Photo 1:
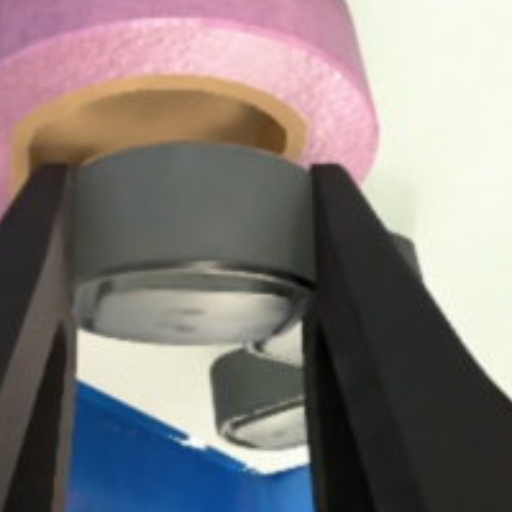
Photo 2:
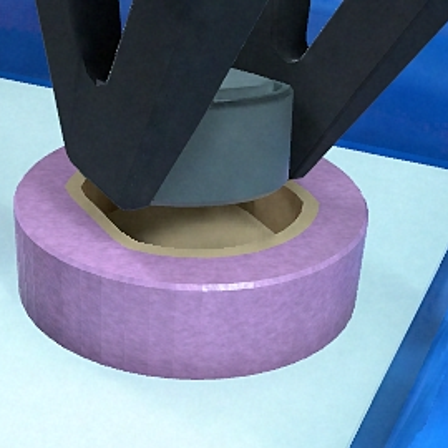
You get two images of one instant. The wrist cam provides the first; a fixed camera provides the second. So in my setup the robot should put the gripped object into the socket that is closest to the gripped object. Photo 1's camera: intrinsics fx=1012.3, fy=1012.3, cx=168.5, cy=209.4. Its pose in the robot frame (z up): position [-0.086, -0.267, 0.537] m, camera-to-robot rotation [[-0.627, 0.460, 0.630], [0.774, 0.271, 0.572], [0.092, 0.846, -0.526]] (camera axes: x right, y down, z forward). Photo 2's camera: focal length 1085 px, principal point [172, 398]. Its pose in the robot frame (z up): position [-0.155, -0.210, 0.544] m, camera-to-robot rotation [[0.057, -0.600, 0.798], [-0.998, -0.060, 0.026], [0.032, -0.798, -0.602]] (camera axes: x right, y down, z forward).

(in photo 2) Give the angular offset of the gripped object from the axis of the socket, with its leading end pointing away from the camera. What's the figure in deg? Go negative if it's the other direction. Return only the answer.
-11
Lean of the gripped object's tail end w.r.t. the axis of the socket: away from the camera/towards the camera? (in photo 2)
away
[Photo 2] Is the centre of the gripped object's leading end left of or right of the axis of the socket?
left
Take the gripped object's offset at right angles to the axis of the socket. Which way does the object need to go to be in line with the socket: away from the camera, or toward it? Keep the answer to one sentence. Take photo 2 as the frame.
It needs to go away from the camera.
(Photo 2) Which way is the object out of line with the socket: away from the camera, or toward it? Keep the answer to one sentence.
It is out of line toward the camera.
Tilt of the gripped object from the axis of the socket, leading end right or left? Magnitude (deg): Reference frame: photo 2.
2° right
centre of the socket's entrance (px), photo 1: [153, 178]
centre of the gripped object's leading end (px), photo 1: [189, 192]
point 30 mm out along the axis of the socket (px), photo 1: [180, 446]
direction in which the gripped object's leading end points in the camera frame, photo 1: [0.01, -0.93, 0.37]
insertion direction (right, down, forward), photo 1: [-0.09, -0.85, 0.53]
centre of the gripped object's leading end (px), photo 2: [182, 182]
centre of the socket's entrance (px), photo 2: [191, 194]
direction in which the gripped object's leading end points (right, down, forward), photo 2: [-0.01, 0.90, 0.43]
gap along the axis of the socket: 4 mm
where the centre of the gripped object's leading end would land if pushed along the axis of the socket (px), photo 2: [181, 207]
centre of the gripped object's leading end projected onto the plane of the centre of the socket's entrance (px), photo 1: [185, 162]
